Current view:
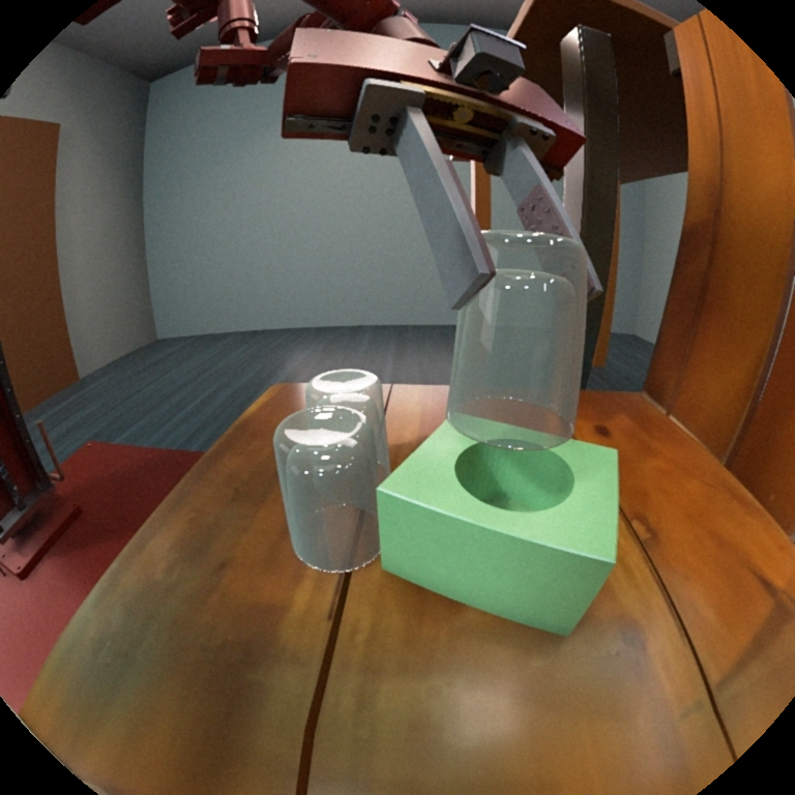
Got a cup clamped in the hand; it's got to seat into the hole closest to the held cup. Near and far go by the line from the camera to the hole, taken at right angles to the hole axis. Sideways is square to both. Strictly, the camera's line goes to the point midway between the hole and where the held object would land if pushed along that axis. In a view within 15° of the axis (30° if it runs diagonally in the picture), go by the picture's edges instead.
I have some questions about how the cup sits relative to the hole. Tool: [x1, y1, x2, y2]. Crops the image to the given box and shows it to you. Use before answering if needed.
[230, 60, 720, 550]
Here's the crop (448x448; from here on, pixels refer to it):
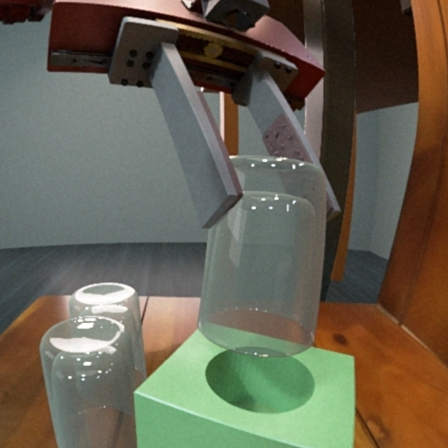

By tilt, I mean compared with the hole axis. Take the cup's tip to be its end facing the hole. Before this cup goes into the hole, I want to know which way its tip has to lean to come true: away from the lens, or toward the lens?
Away from the lens

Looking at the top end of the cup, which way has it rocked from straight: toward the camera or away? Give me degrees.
Away from the camera, 4°
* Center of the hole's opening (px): [260, 375]
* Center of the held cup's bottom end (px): [256, 329]
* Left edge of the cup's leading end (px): [198, 320]
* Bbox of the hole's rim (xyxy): [205, 346, 314, 413]
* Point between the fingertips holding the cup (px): [276, 215]
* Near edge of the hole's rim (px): [254, 412]
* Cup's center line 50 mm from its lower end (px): [269, 205]
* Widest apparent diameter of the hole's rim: 111 px
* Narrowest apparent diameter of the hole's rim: 65 px
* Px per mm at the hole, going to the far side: 1.3
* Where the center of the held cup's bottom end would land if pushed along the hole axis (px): [248, 375]
